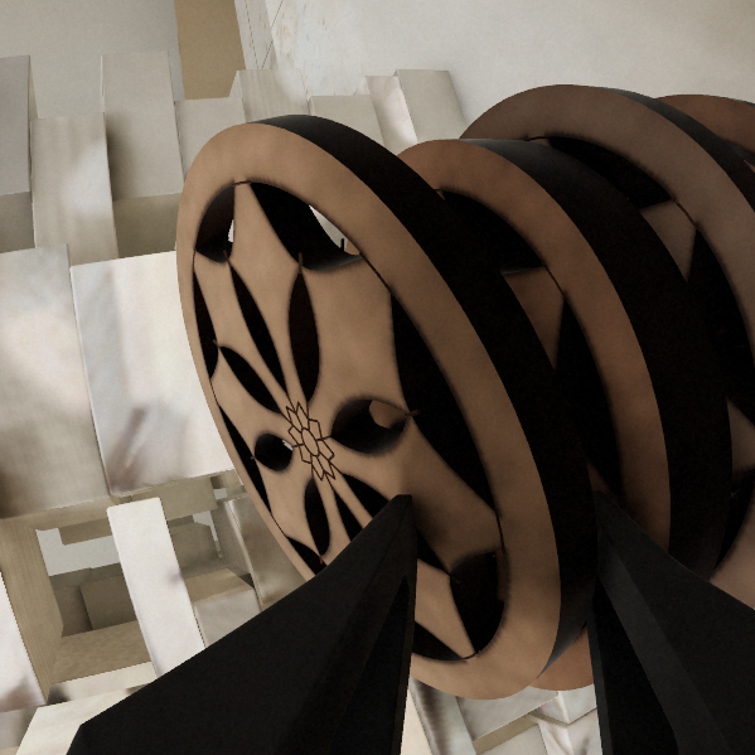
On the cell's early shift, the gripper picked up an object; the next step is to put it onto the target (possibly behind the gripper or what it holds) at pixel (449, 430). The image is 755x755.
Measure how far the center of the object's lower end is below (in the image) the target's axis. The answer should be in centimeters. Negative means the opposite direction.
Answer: -0.76

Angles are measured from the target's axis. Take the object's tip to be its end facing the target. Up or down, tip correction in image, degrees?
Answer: Down 12°

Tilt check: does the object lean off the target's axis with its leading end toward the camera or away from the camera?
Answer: Away
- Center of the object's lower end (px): (345, 424)
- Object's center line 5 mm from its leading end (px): (327, 433)
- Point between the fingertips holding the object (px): (499, 519)
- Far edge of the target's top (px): (356, 450)
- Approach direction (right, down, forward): [0.85, -0.15, 0.51]
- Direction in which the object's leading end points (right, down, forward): [0.72, -0.32, 0.62]
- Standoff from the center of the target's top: 2.50 cm
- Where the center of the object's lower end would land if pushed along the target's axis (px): (441, 400)
